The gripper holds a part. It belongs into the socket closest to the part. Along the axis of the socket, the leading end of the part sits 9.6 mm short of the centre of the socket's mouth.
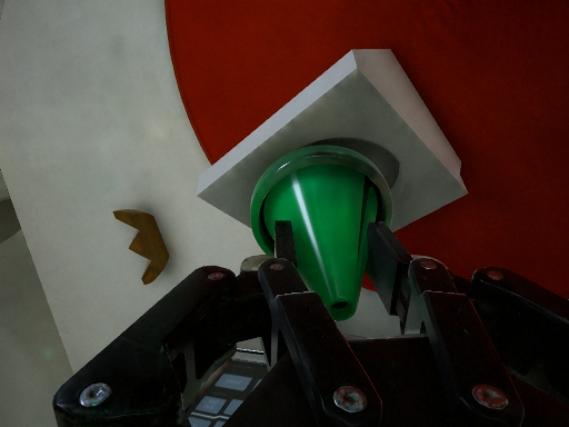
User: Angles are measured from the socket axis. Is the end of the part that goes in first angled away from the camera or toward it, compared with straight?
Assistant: away
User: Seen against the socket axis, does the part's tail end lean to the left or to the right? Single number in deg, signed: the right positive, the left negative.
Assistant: 3
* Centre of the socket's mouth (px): (334, 192)
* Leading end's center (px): (319, 208)
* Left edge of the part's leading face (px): (252, 220)
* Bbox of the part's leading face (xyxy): [250, 144, 388, 262]
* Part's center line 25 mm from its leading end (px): (325, 238)
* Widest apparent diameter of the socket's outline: 139 px
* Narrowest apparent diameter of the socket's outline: 95 px
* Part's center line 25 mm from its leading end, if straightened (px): (324, 249)
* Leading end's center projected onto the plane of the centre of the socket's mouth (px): (318, 195)
